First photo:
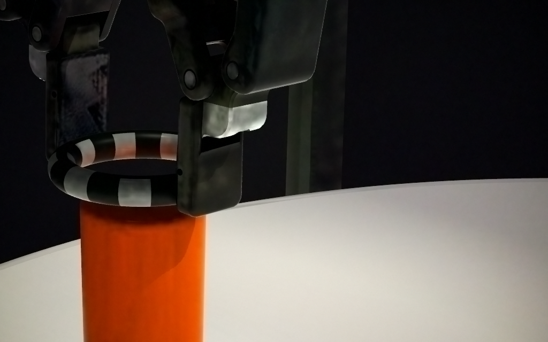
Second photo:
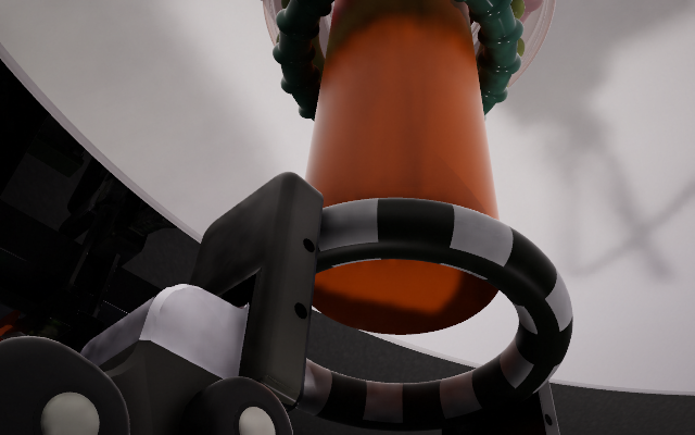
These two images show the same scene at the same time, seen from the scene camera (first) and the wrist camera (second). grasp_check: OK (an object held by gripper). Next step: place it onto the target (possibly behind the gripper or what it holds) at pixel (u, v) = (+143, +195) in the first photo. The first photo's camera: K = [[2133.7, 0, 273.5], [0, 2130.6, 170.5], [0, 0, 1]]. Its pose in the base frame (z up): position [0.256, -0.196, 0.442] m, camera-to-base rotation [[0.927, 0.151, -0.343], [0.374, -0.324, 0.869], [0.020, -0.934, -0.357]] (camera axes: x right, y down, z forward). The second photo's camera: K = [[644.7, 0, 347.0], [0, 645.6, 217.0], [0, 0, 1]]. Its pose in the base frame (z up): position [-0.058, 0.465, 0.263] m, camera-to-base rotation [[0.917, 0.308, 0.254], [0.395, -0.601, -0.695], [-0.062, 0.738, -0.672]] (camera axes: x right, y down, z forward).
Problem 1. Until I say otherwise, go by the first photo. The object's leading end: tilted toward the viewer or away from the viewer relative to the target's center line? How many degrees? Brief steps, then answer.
If it were straight, the object would be seen about 69° from end-on
It's seen about 73° from end-on
Its rear end leans 73 - 69 = 4° away from the viewer, so its leading end points toward the viewer
Answer: toward, 4 deg
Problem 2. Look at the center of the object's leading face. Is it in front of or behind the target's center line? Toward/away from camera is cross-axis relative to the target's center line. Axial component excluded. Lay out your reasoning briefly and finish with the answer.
The first photo: leading end at (142, 181), target at (143, 195)
The second photo: leading end at (395, 309), target at (397, 284)
Let g be the gap along the axis, d the offset away from the first photo's camera, and s the offset to the right in the first photo
s ≈ -0.2 mm
In the first photo it looks 4.6 mm out along the axis: 0.93 g + 0.37 d = 4.6
In the second photo it looks 4.6 mm out along the axis: 0.8 g - 0.6 d + 0.01 s = 4.6
Solving: g = 5.2 mm, d = -0.7 mm
Answer: in front
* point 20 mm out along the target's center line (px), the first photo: (143, 136)
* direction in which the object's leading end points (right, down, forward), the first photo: [-0.02, 0.96, 0.29]
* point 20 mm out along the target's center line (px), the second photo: (395, 381)
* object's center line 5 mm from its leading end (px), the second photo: (395, 332)
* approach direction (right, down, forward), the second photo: [0.06, -0.74, 0.67]
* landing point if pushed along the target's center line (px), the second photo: (396, 286)
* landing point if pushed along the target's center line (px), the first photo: (142, 196)
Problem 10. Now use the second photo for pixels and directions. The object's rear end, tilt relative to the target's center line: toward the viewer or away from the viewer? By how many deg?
toward, 4 deg
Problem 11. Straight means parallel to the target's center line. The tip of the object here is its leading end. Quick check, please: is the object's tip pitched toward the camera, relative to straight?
No
